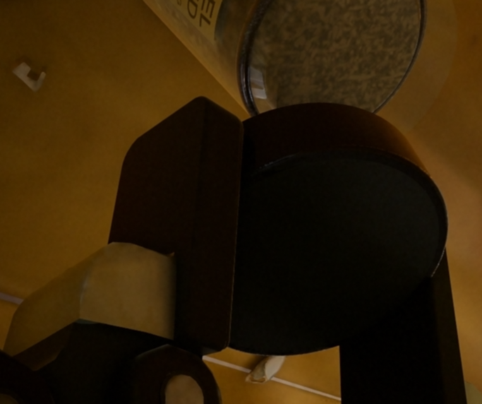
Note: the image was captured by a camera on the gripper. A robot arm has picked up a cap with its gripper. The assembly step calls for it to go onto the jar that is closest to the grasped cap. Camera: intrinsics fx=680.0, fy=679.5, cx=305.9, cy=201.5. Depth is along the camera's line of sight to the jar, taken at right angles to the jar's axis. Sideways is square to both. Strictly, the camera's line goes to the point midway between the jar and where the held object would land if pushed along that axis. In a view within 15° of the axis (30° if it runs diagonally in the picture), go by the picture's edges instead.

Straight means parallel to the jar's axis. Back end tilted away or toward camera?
toward

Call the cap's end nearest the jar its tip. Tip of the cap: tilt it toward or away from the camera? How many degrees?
Toward, 12°

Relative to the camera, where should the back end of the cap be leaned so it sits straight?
Away from the camera

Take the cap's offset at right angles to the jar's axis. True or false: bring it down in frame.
False

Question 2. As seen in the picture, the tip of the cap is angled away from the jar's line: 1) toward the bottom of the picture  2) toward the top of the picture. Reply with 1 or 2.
2

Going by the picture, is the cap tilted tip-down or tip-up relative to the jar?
tip-up

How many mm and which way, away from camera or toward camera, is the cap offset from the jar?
4.2 mm toward the camera.
